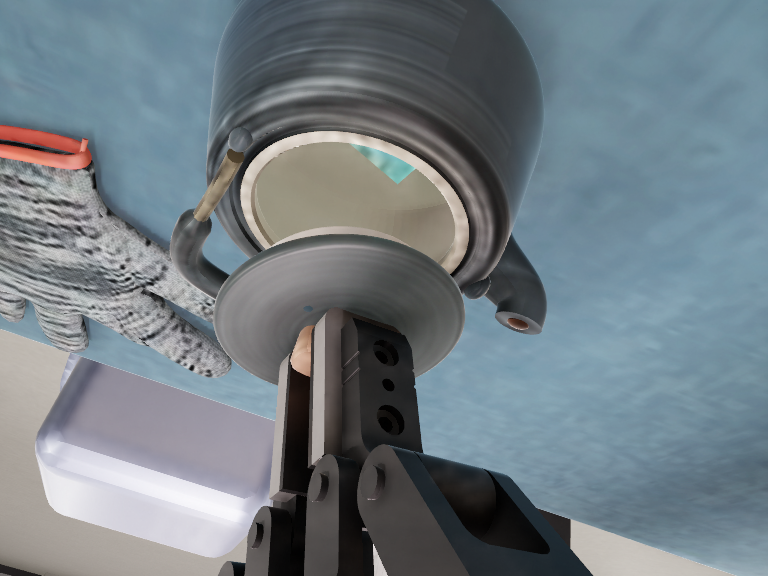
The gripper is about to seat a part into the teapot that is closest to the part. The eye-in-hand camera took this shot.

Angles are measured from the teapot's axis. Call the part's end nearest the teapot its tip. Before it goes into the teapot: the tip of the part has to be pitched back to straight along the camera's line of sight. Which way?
Toward the lens
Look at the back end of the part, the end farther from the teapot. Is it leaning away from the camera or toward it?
Toward it
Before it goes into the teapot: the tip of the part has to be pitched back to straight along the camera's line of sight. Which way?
Toward the lens
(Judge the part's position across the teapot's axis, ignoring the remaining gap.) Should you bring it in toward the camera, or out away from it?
In toward the camera
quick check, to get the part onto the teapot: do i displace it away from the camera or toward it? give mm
toward the camera, 11.4 mm
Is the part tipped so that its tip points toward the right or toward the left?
Its tip points toward the left.
